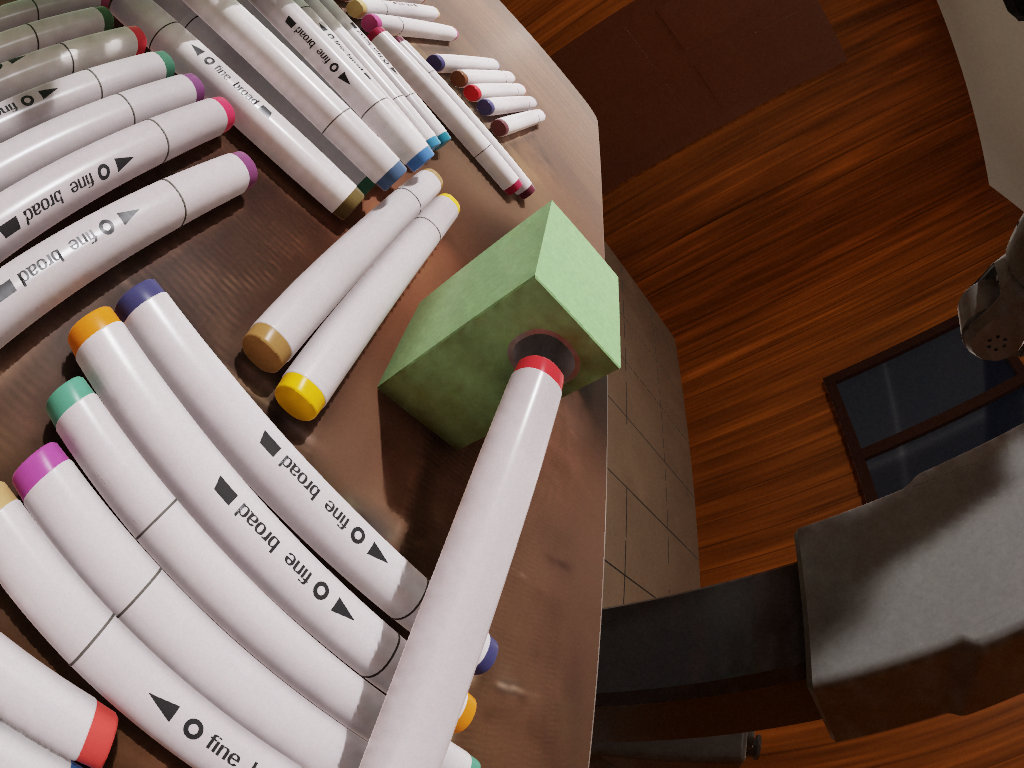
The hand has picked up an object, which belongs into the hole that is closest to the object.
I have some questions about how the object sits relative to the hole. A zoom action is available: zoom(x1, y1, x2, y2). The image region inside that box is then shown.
zoom(420, 240, 690, 510)
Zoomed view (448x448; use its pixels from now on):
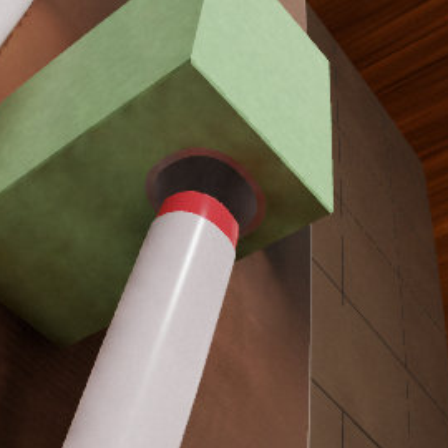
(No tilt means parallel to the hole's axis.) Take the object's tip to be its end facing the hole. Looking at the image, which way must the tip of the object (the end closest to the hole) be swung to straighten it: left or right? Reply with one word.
left
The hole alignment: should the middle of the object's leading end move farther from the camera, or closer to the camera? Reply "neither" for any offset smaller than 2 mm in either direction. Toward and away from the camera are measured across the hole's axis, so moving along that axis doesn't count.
neither
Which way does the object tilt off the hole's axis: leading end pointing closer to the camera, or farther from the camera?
closer
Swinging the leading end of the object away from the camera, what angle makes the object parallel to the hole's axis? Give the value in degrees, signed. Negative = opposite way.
10
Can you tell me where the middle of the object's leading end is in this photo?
(201, 216)
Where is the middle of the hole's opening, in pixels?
(205, 198)
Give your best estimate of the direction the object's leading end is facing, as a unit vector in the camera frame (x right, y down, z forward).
[0.29, -0.77, 0.57]
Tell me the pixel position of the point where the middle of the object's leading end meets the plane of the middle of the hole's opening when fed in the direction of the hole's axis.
(205, 191)
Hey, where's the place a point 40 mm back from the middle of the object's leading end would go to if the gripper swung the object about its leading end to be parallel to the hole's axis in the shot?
(169, 407)
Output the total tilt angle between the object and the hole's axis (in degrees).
12°
